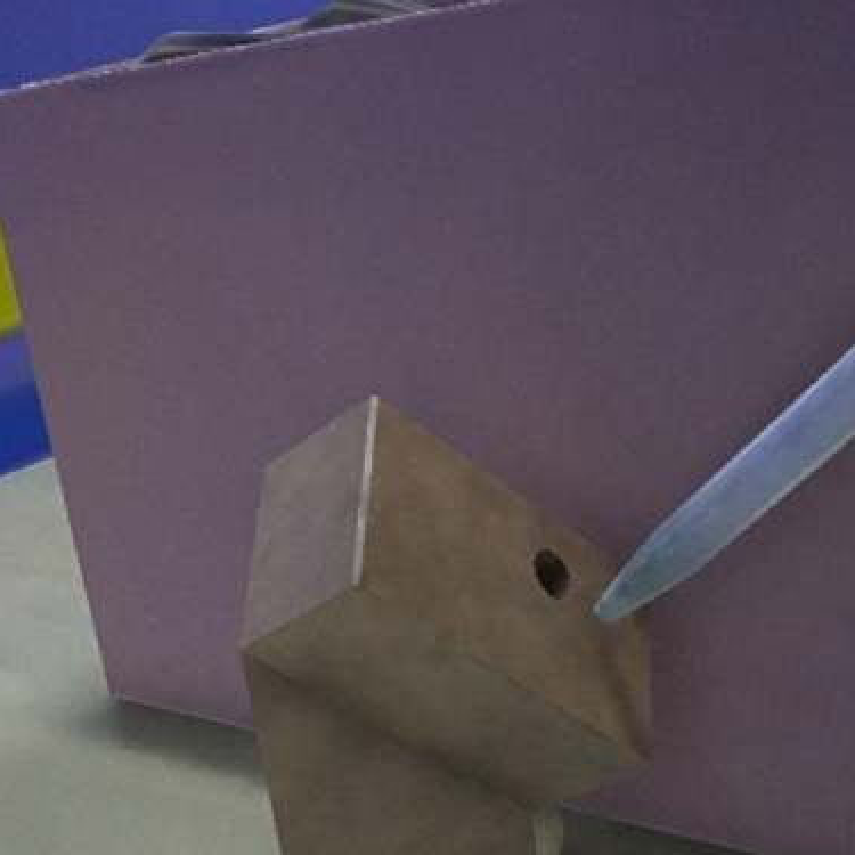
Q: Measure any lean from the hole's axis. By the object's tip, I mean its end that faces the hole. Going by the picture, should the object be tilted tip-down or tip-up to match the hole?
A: tip-up

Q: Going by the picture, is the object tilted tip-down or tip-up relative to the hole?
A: tip-down

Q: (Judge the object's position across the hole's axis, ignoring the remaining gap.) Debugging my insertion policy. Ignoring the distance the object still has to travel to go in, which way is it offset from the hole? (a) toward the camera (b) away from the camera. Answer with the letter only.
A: b

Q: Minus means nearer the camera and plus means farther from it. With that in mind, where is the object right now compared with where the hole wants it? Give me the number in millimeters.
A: +2.1 mm

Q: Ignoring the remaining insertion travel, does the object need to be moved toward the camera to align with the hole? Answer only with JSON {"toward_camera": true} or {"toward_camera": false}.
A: {"toward_camera": true}

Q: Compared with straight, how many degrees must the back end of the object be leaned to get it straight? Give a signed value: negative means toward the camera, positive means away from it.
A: +14°

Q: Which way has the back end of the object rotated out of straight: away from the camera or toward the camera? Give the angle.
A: Toward the camera, 14°

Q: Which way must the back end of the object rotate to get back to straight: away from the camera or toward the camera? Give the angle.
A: Away from the camera, 14°

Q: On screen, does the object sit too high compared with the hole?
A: No

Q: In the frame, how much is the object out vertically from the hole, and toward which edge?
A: 7.0 mm, toward the bottom edge

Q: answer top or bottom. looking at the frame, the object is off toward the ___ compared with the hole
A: bottom
